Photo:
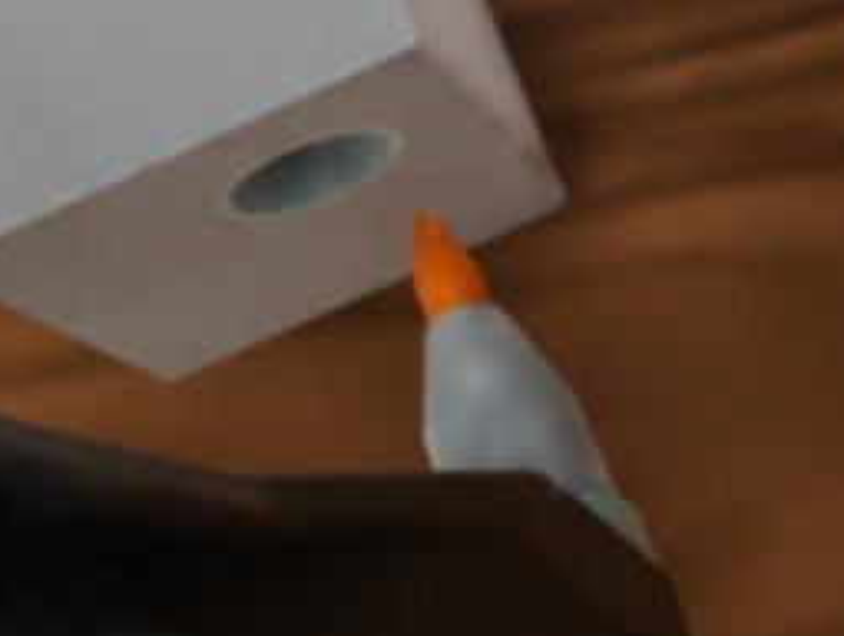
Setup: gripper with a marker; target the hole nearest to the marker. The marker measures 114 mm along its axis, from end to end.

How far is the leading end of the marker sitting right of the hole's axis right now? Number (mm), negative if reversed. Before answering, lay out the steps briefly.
Leading end at [421, 210], hole at [311, 174]
Gap along the axis ≈ 4.9 mm
Pushed straight in, it lands at [396, 145]
Its miss has a component of 89.5 px right
Scale that way ≈ 14.77 px/mm
Offset = 89.5 / 14.77 = 6.1 mm
So: 6.1

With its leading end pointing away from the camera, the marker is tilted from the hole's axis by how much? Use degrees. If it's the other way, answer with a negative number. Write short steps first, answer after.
If it were straight, the marker would be seen about 73° from end-on
It's seen about 59° from end-on
Its tail end leans 73 - 59 = 14° closer to the camera, so its leading end points farther from the camera
So: 14

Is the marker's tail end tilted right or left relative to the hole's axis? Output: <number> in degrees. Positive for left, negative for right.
1

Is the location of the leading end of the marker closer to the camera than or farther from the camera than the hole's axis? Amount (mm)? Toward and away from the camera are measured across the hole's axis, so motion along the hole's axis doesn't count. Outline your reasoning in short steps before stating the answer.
Leading end at [421, 210], hole at [311, 174]
Gap along the axis ≈ 4.9 mm
Pushed straight in, it lands at [396, 145]
Its miss has a component of 3.8 px farther from the camera
Scale that way ≈ 4.69 px/mm
Offset = 3.8 / 4.69 = 0.8 mm
So: Farther, 0.8 mm

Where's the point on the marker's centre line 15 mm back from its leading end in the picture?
[491, 400]

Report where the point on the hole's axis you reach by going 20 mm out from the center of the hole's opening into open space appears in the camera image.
[414, 451]

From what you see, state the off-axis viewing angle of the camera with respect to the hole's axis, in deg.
72°

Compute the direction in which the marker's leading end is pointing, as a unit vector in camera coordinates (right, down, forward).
[-0.30, -0.72, 0.62]

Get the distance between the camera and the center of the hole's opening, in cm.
18.5 cm

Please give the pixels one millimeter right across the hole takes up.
14.8

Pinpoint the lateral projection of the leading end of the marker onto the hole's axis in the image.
[335, 240]
